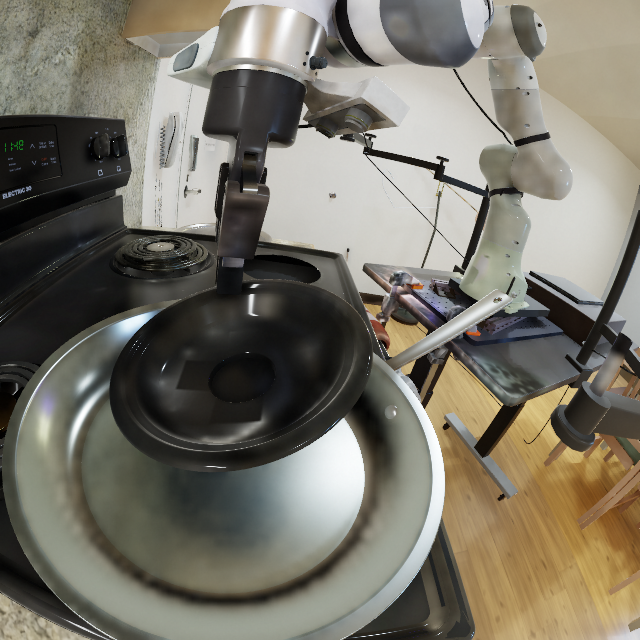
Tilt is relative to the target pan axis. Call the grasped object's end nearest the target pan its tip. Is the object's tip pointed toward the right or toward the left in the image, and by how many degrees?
Toward the right, 15°

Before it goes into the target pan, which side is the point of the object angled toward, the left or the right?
It's angled toward the right.

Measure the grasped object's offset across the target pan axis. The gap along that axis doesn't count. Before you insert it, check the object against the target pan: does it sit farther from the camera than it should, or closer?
Farther

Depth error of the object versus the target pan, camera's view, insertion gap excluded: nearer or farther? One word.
farther

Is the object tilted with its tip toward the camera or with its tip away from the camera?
It's tilted 2° with its tip away from the camera.

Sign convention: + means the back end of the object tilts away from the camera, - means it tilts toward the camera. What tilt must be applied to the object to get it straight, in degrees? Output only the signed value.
+2

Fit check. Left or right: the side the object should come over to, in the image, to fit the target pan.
Left
